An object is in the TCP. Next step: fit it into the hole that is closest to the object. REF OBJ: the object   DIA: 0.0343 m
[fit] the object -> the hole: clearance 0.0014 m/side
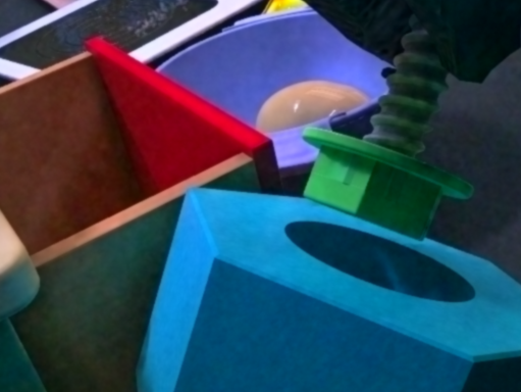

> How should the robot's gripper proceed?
Tilt the object's rear end 12° towards the camera, pivoting on its leading end. Shift the object 5.2 mm right and 6.4 mm towards the camera. Then slide it straight in.

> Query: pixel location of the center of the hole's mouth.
(378, 258)

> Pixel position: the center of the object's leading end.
(363, 220)

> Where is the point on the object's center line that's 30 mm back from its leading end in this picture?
(421, 73)

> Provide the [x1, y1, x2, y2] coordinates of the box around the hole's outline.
[284, 221, 475, 302]

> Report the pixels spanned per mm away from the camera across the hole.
1.2

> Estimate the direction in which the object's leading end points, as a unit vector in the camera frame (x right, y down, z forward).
[-0.35, 0.93, 0.11]

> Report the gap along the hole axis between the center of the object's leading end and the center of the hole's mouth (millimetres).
4.7 mm

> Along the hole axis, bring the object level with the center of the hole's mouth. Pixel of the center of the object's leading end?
(355, 242)

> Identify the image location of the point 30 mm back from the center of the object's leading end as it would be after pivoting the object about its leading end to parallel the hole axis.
(418, 68)

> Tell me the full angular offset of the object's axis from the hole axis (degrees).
12°
